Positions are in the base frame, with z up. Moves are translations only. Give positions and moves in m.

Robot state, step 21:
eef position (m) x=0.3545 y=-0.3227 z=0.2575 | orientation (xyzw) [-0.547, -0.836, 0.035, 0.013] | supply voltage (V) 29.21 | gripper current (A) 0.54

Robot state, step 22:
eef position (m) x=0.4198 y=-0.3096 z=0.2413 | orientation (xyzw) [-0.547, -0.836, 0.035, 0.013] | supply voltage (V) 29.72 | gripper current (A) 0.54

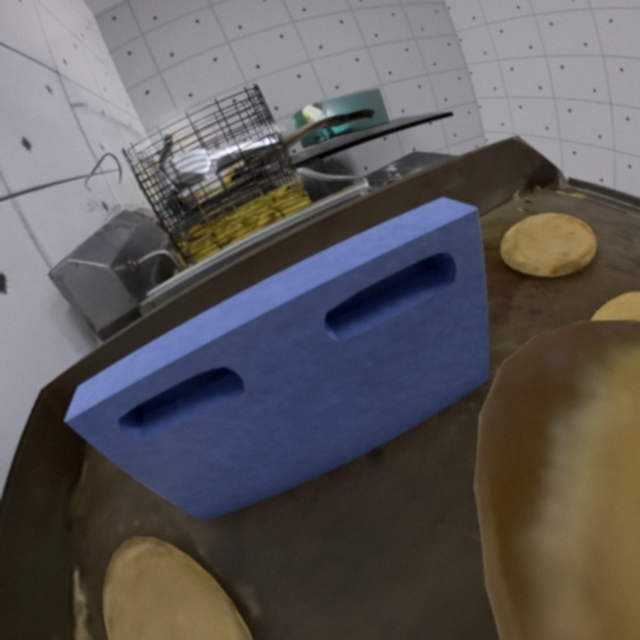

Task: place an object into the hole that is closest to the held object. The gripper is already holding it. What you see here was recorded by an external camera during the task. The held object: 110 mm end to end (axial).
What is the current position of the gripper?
x=0.4198 y=-0.3096 z=0.2413
